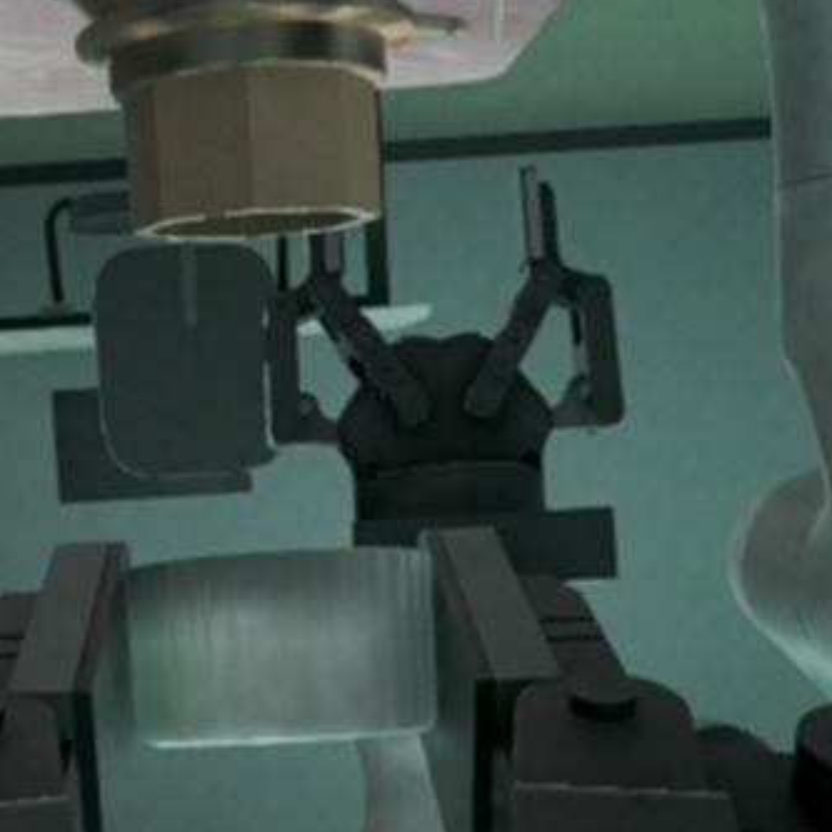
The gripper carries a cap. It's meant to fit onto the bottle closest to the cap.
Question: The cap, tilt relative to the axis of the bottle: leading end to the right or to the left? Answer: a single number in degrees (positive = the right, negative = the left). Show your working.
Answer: Leading end at (278, 562)
10 mm back along its center line: (284, 669)
If it were straight, that would be at (283, 668)
The difference has a component of 0.1 px to the right
At about 10.65 px/mm, that's 0.1 / 10.65 = 0.0 mm
Its rear end leans asin(0.0 / 10) = 0° that way
So: 0

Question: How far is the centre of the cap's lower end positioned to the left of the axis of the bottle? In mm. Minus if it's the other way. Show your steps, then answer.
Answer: Leading end at (278, 562), bottle at (256, 225)
Gap along the axis ≈ 31.7 mm
Pushed straight on, it lands at (258, 219)
Its miss has a component of 2.4 px to the right
Scale that way ≈ 10.75 px/mm
Offset = 2.4 / 10.75 = 0.2 mm
So: -0.2

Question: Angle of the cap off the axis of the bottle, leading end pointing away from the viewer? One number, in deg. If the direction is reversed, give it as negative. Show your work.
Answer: Leading end at (278, 562)
10 mm back along its center line: (284, 669)
If it were straight, that would be at (283, 668)
The difference has a component of 2.9 px toward the viewer
At about 1.7 px/mm, that's 2.9 / 1.7 = 1.7 mm
Its rear end leans asin(1.7 / 10) = 10° that way, so its leading end points away from the viewer
So: 10

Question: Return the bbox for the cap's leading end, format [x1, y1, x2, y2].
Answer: [126, 546, 431, 576]

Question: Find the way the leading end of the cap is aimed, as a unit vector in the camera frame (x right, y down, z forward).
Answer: [-0.05, -1.00, 0.06]
